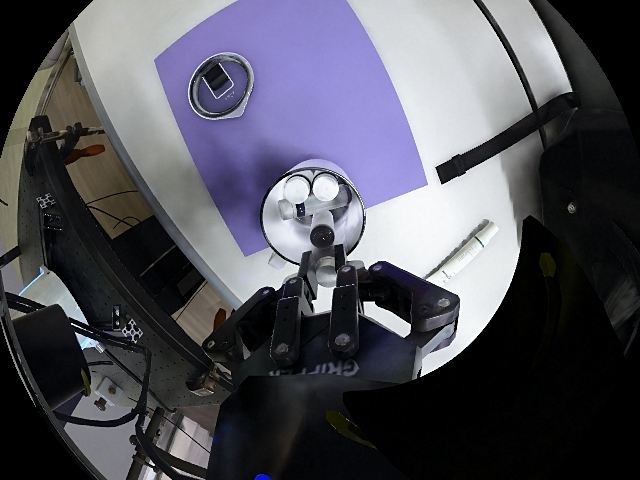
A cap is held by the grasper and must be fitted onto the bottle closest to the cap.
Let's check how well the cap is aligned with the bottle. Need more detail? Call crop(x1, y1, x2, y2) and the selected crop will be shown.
crop(270, 190, 370, 290)
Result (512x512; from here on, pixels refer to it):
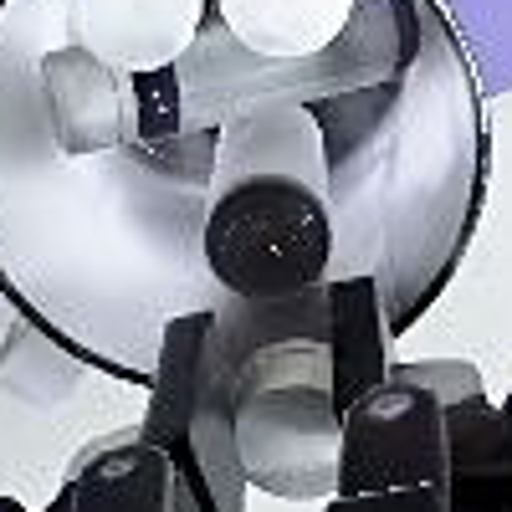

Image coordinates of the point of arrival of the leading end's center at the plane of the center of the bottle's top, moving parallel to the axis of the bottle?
(297, 315)

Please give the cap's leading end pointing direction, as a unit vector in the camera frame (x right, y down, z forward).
[0.03, -0.42, 0.91]

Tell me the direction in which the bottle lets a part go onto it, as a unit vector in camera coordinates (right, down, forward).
[0.02, -0.40, 0.91]

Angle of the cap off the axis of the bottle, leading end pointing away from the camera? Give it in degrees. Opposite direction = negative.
-1

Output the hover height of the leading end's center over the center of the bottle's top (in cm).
2.94

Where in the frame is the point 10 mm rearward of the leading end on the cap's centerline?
(299, 432)

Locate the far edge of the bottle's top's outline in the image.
(266, 304)

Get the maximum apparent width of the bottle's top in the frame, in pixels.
90

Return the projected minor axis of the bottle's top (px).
81

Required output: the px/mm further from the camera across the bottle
5.1

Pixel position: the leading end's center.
(299, 398)

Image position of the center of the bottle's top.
(266, 263)

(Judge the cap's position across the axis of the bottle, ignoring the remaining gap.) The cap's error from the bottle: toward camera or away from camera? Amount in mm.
Away from camera, 10.3 mm.

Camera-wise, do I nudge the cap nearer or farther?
nearer
